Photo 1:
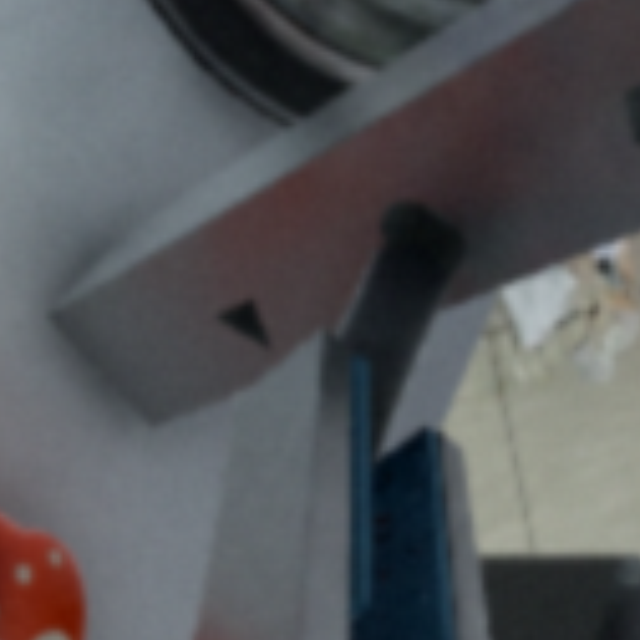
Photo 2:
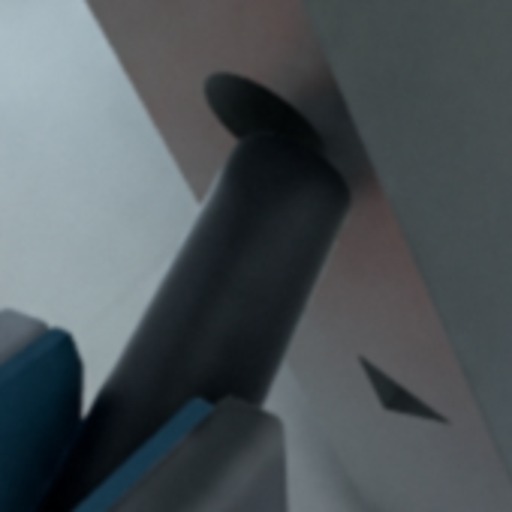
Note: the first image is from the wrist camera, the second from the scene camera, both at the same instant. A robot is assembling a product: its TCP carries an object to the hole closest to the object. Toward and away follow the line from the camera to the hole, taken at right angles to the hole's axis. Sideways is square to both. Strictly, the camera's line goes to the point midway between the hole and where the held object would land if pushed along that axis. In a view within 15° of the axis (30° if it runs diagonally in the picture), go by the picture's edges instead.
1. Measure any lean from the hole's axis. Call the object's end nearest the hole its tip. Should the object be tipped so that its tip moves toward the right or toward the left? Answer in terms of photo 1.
Its tip should move toward the right.
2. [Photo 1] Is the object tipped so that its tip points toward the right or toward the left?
Its tip points toward the left.
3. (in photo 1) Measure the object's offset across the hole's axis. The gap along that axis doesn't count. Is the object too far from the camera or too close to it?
Too far from the camera, by 5.6 mm.
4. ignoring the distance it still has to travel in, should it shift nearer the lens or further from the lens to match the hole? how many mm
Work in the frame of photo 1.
nearer the lens, 5.6 mm
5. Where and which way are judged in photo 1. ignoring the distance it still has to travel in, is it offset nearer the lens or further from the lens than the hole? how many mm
further from the lens, 5.6 mm
